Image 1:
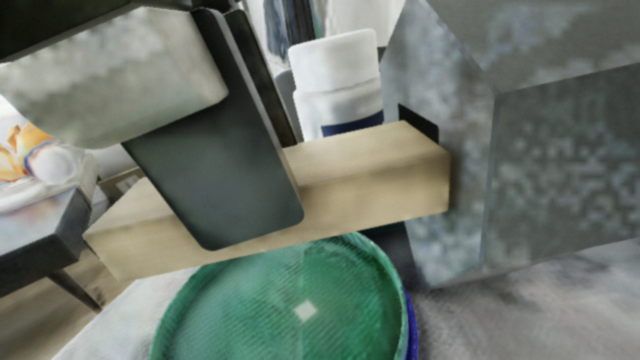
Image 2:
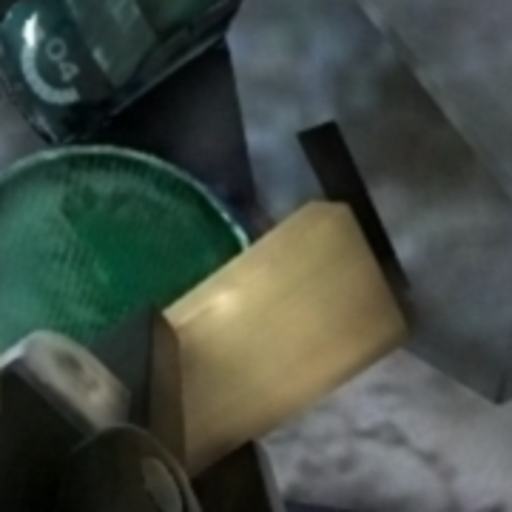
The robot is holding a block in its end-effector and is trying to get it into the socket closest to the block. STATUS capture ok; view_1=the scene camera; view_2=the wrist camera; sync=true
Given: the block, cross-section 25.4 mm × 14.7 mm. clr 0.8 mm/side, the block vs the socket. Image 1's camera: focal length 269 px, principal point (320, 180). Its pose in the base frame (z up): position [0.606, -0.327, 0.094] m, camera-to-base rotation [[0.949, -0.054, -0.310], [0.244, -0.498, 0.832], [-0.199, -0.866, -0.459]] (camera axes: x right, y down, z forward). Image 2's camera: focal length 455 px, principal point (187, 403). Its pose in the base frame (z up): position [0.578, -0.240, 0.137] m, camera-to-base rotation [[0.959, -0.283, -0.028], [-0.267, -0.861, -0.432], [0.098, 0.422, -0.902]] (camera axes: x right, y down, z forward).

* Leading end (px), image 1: (424, 160)
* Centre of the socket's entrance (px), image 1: (415, 140)
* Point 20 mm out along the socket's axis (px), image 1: (346, 155)
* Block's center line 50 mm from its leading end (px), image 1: (232, 202)
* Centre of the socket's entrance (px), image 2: (352, 210)
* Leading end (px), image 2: (363, 267)
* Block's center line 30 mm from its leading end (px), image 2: (216, 370)
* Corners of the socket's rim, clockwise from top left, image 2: (295, 133), (334, 119), (413, 292), (365, 274)
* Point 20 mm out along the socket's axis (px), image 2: (244, 287)
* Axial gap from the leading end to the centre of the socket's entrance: 2 mm
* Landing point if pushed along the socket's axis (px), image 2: (372, 261)
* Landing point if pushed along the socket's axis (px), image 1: (431, 158)
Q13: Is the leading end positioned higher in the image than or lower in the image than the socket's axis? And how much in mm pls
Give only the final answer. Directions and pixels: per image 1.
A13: Lower, 6 mm
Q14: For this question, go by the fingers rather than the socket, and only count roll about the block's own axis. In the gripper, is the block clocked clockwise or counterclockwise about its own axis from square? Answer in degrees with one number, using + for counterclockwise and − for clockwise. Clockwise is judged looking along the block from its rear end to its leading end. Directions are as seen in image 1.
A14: 3
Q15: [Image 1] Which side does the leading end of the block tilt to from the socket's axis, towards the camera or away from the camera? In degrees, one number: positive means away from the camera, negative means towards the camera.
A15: 1
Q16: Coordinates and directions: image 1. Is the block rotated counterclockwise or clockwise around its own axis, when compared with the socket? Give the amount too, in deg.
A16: Clockwise, 1 deg
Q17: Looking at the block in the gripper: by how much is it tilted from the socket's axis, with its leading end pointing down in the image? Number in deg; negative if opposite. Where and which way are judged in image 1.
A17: 0
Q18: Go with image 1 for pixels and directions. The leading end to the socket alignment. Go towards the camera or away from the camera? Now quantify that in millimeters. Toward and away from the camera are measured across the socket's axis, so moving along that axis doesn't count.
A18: Away, 8 mm
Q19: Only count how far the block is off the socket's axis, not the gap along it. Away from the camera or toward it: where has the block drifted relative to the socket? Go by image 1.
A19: Toward it
